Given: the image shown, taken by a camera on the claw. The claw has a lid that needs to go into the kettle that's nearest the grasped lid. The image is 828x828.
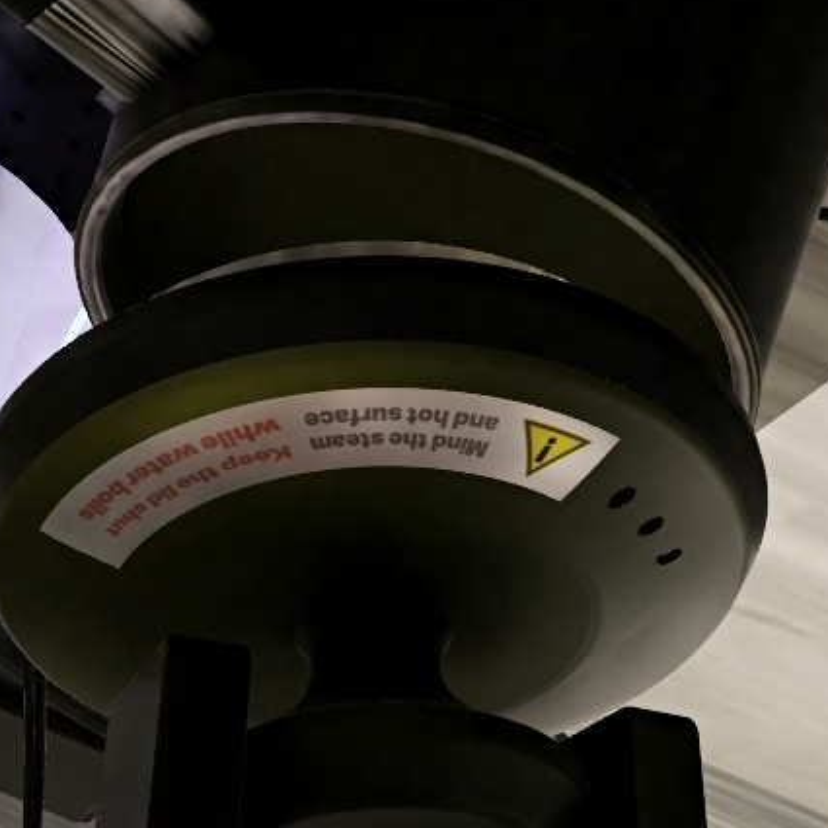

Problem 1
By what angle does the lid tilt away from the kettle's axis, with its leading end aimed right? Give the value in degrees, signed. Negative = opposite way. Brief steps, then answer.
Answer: Leading end at (367, 463)
30 mm back along its center line: (376, 718)
If it were straight, that would be at (287, 723)
The difference has a component of 83.3 px right
At about 10.45 px/mm, that's 83.3 / 10.45 = 8.0 mm
Its tail end leans asin(8.0 / 30) = 15° that way, so its leading end points left
Final answer: -15
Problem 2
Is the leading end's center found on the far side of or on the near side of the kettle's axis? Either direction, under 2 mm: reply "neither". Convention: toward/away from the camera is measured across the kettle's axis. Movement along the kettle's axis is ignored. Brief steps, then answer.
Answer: Leading end at (367, 463), kettle at (400, 363)
Gap along the axis ≈ 14.7 mm
Pushed straight in, it lands at (399, 358)
Its miss has a component of 3.9 px to the near side
Scale that way ≈ 4.83 px/mm
Offset = 3.9 / 4.83 = 0.8 mm
Final answer: neither
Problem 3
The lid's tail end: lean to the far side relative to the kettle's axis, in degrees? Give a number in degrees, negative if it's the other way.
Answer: -9
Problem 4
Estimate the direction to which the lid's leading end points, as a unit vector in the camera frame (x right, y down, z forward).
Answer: [-0.04, -0.70, 0.71]
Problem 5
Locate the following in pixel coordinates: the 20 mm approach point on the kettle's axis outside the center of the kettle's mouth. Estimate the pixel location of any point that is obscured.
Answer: (355, 509)
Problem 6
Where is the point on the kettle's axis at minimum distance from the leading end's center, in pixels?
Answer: (368, 468)
